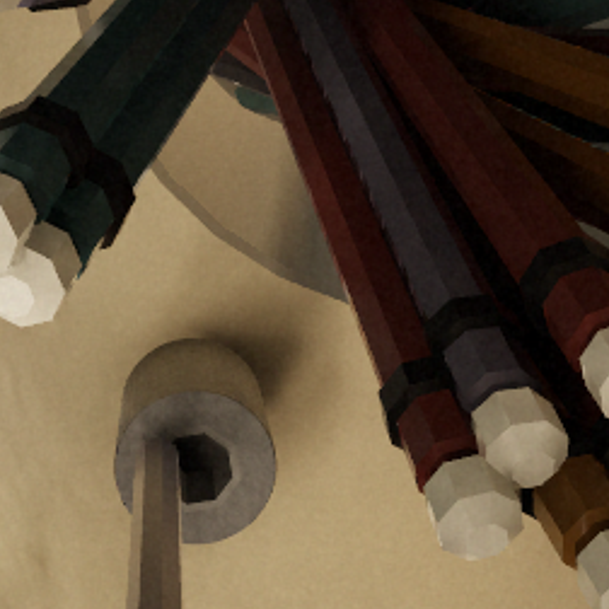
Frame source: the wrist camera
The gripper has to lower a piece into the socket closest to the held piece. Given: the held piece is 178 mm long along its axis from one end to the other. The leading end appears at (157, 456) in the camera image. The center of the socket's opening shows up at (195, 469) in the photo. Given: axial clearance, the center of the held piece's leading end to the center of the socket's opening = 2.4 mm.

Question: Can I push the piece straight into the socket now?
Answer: No. Shift the piece 6.2 mm right and 3.0 mm away from the camera. Then guide it straight in.

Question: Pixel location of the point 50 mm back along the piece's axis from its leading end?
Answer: (156, 563)

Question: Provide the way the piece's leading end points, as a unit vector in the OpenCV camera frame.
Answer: [0.00, -0.23, 0.97]

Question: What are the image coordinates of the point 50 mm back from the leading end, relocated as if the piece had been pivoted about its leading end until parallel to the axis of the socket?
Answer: (154, 567)

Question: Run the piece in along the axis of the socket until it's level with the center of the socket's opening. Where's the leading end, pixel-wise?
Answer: (157, 452)
